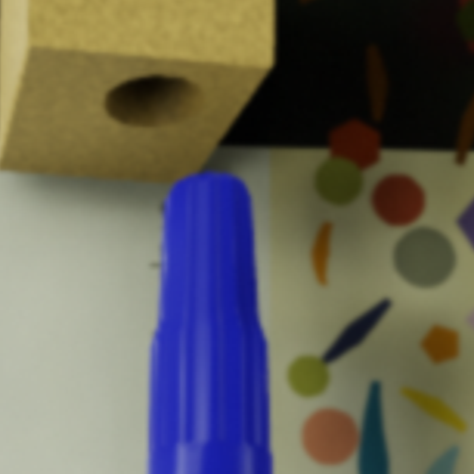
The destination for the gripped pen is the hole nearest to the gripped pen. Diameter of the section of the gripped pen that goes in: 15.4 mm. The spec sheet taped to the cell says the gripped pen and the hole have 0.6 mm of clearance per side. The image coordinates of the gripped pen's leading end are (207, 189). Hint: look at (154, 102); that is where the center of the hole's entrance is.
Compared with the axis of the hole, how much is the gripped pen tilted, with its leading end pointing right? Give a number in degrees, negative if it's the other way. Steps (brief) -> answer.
Leading end at (207, 189)
30 mm back along its center line: (208, 370)
If it were straight, that would be at (206, 372)
The difference has a component of 2.4 px right
At about 6.37 px/mm, that's 2.4 / 6.37 = 0.4 mm
Its back end leans asin(0.4 / 30) = 1° that way, so its leading end points left
=> -1
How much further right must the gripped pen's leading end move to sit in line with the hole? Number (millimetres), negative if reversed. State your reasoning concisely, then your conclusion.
Leading end at (207, 189), hole at (154, 102)
Gap along the axis ≈ 15.1 mm
Pushed straight in, it lands at (208, 97)
Its miss has a component of 54.3 px right
Scale that way ≈ 6.21 px/mm
Offset = 54.3 / 6.21 = 8.7 mm
=> -8.7
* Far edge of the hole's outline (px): (155, 127)
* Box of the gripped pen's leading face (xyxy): [165, 169, 249, 206]
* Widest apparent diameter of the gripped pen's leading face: 84 px
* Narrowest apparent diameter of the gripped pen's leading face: 36 px
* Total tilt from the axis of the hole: 2 degrees
